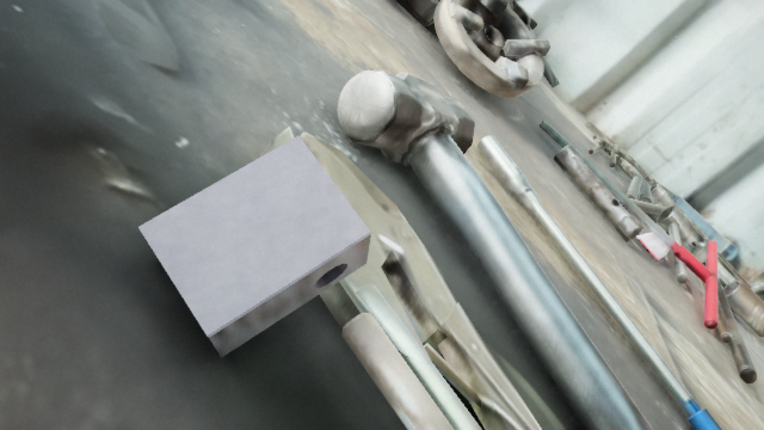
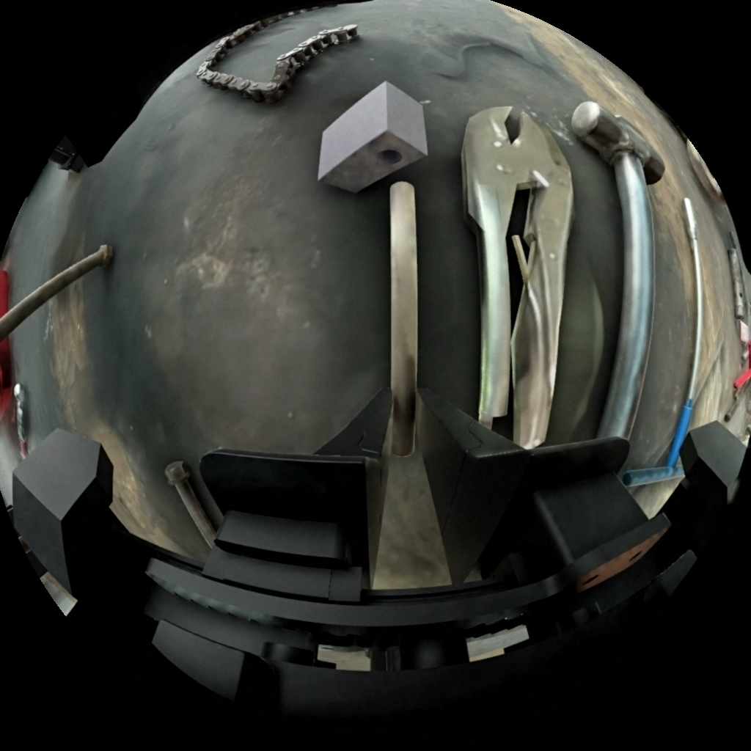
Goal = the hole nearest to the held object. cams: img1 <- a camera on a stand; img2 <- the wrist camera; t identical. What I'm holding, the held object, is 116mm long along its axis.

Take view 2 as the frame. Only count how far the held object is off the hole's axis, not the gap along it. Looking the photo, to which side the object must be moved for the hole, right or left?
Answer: Left

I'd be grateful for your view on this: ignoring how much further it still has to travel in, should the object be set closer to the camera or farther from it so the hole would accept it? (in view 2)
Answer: closer

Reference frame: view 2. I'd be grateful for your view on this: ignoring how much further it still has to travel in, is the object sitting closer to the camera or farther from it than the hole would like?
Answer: farther

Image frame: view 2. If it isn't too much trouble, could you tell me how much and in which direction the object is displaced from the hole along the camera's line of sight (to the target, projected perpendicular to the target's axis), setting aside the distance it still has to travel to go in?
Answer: 5.9 mm away from the camera
